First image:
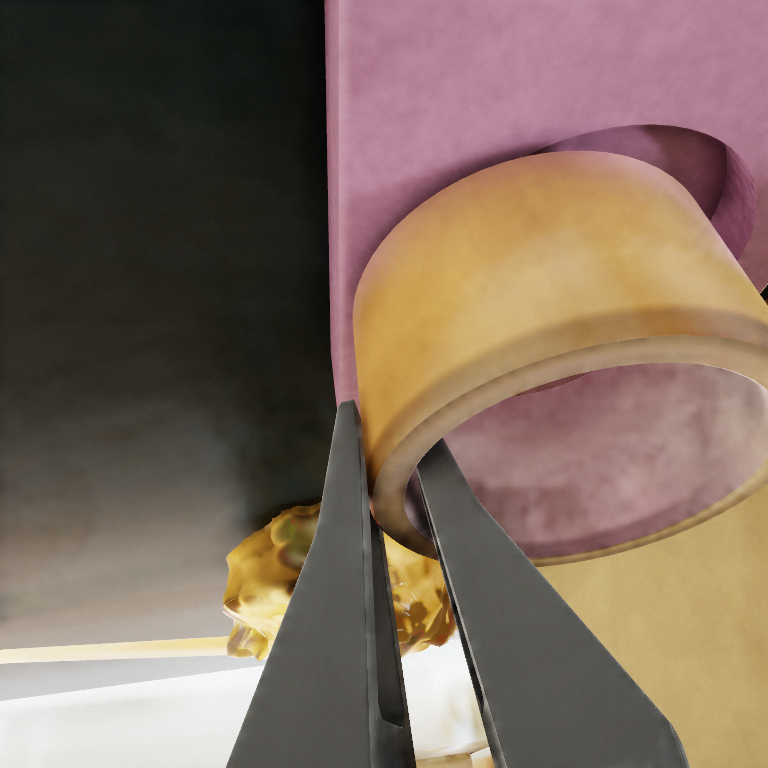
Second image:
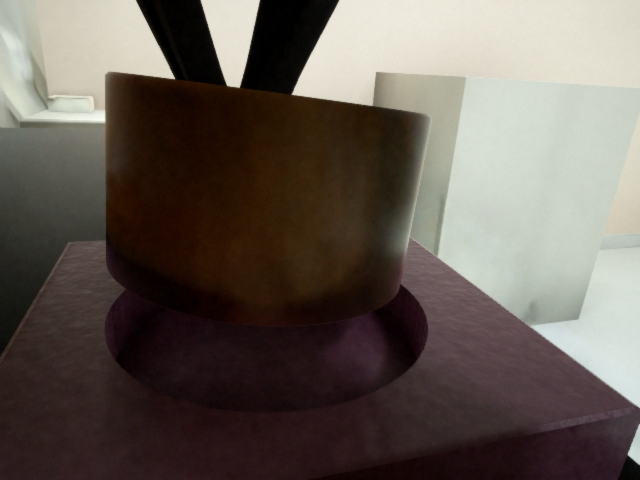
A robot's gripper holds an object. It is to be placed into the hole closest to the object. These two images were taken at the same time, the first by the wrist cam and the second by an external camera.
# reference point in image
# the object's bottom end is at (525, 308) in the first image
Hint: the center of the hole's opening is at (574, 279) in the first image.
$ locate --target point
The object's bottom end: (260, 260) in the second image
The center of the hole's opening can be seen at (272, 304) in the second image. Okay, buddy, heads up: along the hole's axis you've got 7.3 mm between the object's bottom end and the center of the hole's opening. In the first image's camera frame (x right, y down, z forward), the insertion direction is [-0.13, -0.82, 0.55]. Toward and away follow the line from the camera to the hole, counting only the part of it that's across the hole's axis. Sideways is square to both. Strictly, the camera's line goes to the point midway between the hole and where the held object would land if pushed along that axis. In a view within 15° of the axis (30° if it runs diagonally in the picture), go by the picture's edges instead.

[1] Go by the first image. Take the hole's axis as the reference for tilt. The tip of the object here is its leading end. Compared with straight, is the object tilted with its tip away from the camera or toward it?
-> It's tilted with its tip away from the camera.

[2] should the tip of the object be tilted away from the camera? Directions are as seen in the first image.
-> no
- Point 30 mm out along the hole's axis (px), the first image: (615, 378)
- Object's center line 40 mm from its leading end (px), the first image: (573, 448)
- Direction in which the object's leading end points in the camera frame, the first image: [-0.09, -0.78, 0.62]
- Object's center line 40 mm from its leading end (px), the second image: (273, 123)
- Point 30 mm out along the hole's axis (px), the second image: (275, 200)
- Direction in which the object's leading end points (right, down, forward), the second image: [-0.13, 0.95, 0.28]
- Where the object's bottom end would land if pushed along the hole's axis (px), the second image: (260, 282)
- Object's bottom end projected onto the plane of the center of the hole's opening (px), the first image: (518, 286)

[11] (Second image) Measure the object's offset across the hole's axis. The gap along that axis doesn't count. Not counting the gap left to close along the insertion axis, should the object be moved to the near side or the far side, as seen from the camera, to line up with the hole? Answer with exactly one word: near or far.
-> near
